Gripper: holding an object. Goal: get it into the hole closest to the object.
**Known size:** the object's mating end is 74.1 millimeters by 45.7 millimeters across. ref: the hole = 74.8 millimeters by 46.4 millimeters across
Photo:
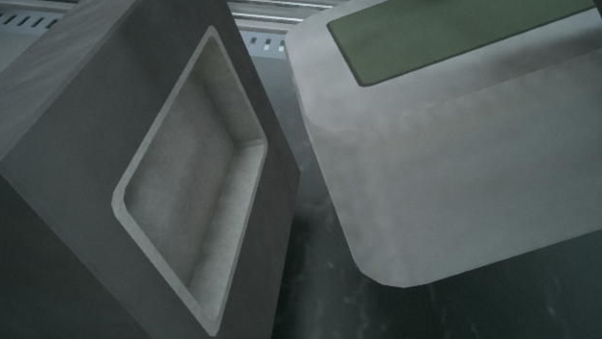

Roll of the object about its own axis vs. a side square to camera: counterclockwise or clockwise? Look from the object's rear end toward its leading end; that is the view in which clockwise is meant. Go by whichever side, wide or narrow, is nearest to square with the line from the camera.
Counterclockwise
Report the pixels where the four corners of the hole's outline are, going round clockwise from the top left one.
(212, 31), (265, 144), (215, 326), (118, 199)
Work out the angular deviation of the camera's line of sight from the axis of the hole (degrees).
63°
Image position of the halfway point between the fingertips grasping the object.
(572, 43)
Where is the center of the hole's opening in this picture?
(213, 164)
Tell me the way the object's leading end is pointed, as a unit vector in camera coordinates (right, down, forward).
[-0.94, 0.32, 0.08]
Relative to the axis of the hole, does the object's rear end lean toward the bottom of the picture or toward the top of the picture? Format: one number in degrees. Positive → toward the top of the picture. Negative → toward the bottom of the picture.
8
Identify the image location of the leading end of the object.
(316, 145)
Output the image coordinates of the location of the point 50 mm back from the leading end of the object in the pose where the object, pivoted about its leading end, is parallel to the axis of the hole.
(517, 107)
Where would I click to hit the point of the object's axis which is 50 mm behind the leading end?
(499, 83)
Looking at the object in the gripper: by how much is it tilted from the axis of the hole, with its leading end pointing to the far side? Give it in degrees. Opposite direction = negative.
-14
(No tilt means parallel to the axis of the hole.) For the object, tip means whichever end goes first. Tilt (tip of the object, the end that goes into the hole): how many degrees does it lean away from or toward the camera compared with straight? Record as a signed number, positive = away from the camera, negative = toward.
-14°
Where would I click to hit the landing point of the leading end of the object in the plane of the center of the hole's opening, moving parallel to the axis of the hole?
(213, 165)
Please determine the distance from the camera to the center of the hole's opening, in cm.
14.4 cm
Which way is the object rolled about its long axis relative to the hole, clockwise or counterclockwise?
Clockwise
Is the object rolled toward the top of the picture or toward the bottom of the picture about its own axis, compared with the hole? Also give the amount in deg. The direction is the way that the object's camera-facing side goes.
Up, 4°
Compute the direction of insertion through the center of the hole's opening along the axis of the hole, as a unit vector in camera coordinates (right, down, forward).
[-0.94, 0.17, 0.31]
